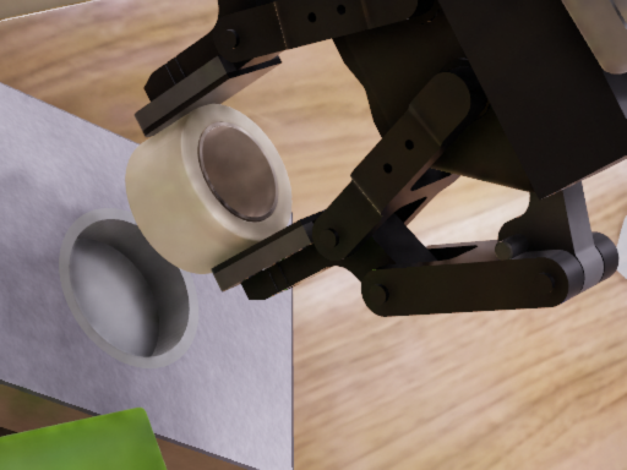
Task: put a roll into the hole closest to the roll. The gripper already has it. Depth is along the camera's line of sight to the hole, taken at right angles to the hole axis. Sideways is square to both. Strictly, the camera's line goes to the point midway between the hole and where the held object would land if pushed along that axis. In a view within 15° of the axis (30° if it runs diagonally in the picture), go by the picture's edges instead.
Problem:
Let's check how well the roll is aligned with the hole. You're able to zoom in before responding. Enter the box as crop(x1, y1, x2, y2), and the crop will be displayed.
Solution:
crop(0, 50, 350, 400)
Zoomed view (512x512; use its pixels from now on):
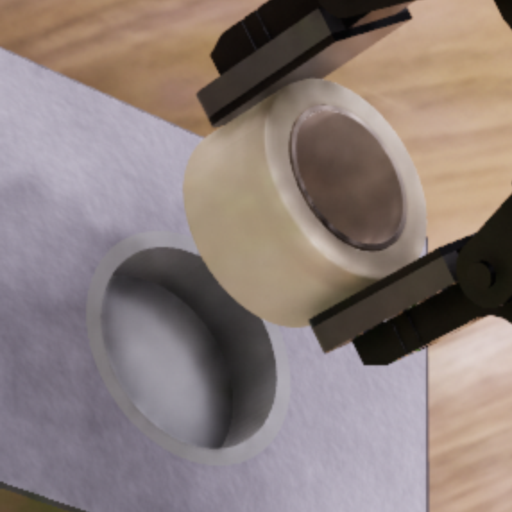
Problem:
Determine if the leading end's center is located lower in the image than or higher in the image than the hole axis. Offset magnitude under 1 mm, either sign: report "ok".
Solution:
higher
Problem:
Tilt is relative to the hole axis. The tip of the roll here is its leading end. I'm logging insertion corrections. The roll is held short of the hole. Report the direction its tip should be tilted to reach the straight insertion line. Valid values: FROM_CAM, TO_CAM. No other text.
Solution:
FROM_CAM
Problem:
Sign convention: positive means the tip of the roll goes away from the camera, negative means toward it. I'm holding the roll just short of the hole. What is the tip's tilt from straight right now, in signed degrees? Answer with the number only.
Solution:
-4.2
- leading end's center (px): [263, 229]
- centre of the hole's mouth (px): [190, 346]
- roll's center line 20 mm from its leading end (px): [338, 183]
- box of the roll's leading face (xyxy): [181, 131, 342, 328]
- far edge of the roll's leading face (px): [319, 194]
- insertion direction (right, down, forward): [-0.66, 0.39, 0.64]
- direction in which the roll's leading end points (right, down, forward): [-0.71, 0.40, 0.58]
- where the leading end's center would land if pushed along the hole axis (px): [172, 288]
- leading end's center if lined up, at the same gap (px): [283, 288]
